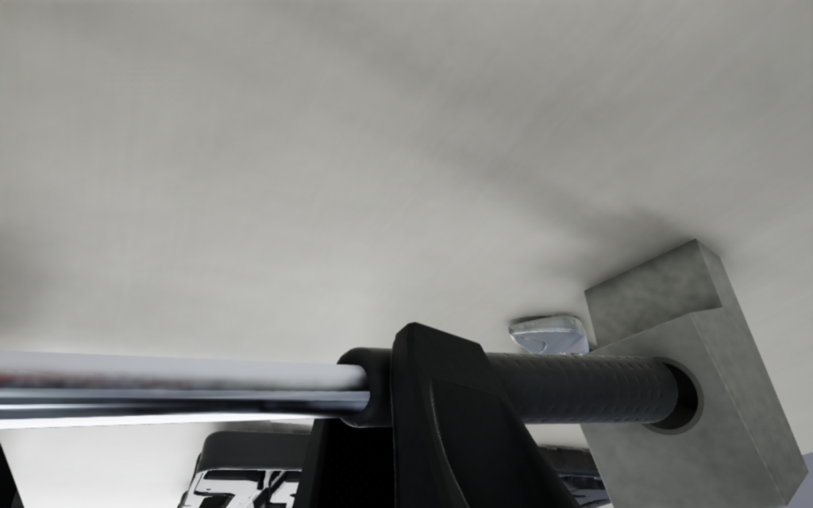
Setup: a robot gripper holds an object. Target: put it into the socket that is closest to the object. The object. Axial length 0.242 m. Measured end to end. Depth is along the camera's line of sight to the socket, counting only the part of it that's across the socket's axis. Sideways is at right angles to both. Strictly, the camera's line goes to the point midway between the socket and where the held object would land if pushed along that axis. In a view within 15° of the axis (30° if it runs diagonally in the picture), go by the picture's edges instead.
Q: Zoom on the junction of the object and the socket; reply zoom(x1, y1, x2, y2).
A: zoom(500, 280, 720, 500)
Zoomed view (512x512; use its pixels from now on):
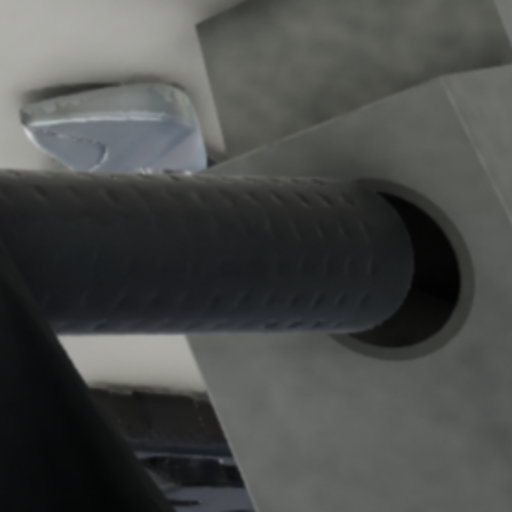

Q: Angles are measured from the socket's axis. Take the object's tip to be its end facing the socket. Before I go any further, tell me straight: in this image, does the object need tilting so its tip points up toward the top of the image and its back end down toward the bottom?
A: Yes

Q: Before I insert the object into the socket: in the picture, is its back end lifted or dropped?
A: Lifted

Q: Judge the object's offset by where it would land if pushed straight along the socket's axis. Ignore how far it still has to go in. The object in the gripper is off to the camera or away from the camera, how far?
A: Away from the camera, 1.7 mm.

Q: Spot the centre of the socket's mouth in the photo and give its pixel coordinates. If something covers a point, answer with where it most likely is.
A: [377, 268]

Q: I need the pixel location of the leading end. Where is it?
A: [342, 254]

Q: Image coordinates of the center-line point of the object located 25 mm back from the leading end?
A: [260, 253]

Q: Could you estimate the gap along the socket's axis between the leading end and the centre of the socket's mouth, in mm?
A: 5.0

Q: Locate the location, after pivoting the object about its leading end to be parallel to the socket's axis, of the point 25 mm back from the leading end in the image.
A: [275, 282]

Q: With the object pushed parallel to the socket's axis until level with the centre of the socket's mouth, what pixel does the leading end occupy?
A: [354, 250]

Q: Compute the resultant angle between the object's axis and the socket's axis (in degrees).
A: 9.6
